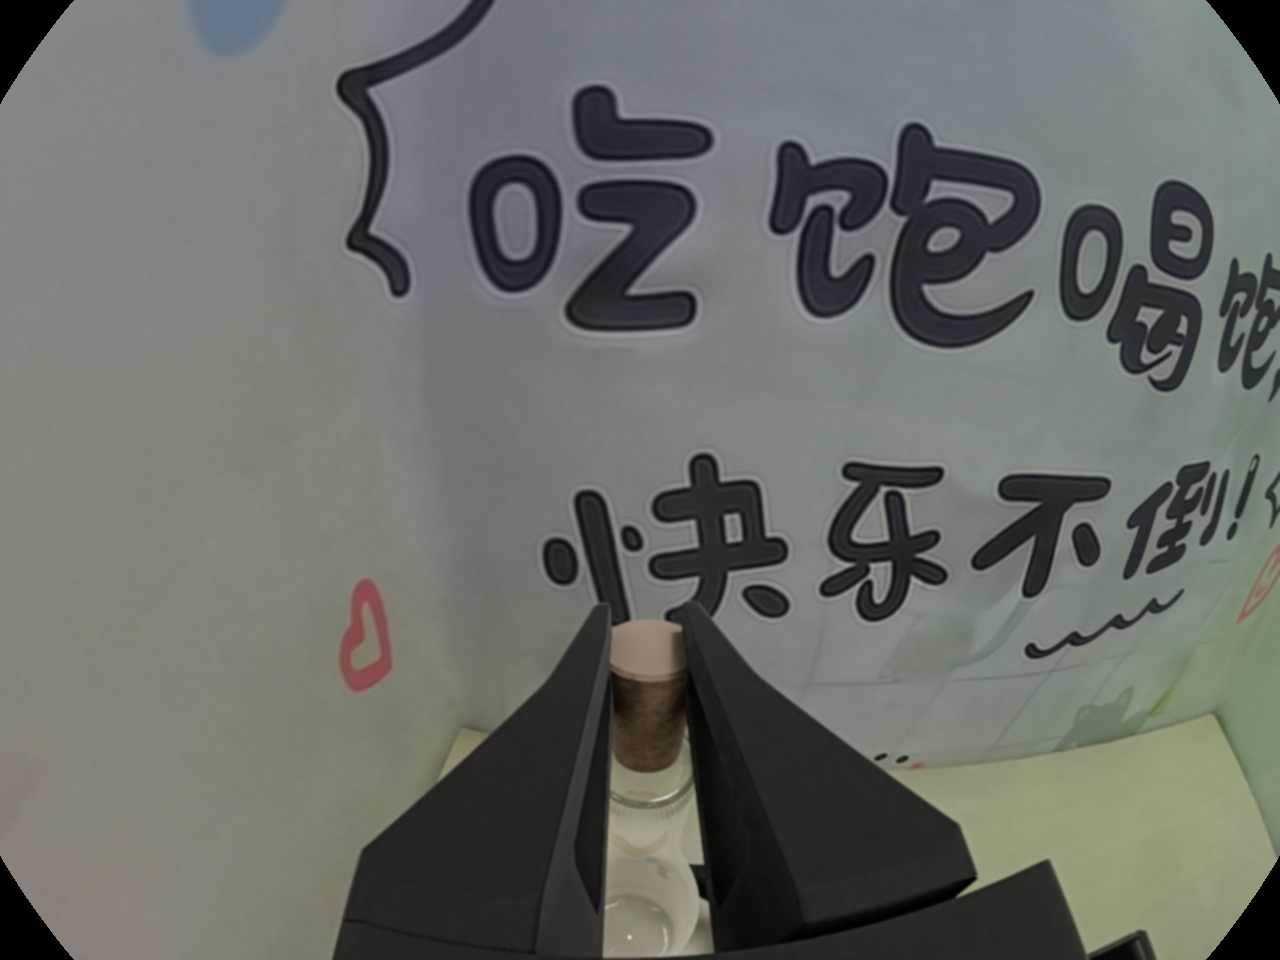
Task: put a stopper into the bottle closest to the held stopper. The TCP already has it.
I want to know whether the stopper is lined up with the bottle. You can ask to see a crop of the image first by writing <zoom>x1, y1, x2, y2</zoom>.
<zoom>540, 620, 780, 860</zoom>
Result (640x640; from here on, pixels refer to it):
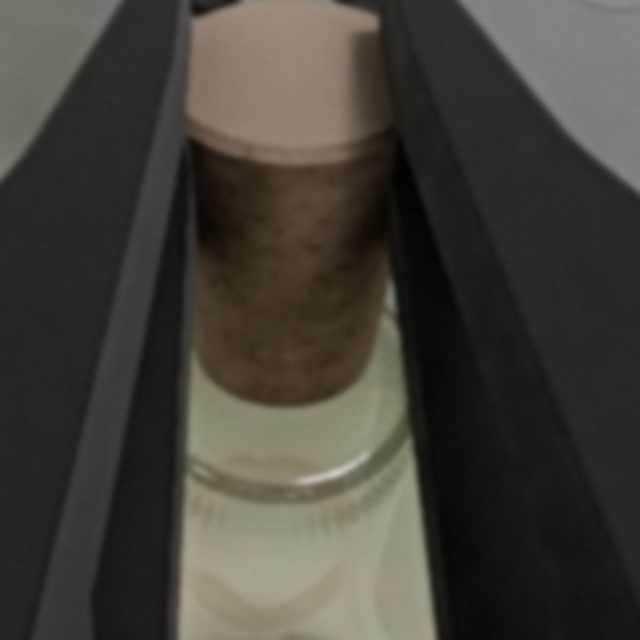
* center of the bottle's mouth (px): (279, 370)
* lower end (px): (283, 349)
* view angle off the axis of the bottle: 28°
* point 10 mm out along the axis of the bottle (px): (283, 320)
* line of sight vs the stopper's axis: 43°
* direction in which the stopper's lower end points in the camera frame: [-0.02, 0.96, 0.29]
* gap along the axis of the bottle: 2.9 mm
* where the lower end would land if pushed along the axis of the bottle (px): (282, 363)
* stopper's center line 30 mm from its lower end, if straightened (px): (296, 165)
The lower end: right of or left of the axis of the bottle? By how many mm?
right, 0.2 mm
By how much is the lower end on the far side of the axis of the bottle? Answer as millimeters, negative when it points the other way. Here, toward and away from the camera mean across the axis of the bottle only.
0.9
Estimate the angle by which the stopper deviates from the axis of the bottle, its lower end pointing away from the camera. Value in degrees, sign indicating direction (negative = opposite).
-14
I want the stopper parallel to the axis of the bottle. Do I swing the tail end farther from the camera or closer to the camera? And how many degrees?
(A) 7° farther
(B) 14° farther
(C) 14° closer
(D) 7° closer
C
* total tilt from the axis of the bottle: 14°
